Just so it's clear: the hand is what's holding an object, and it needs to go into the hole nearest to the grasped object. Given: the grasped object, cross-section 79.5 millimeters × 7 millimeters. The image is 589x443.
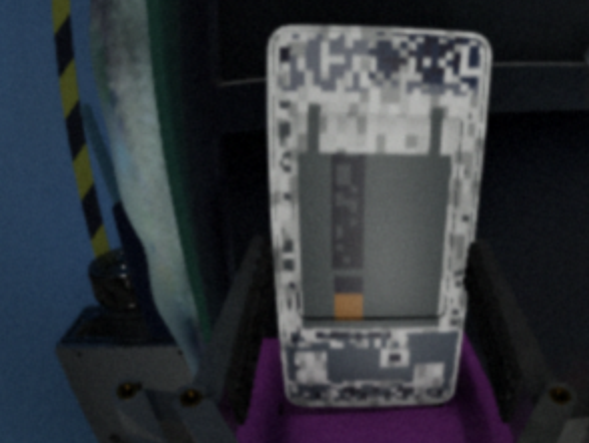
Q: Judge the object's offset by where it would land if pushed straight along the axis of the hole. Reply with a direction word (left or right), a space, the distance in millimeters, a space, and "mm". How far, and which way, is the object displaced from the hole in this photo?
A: right 2 mm

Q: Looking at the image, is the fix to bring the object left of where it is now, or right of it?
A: The fix is to bring it left.

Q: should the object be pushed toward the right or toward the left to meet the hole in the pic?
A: toward the left

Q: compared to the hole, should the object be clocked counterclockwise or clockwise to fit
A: counterclockwise
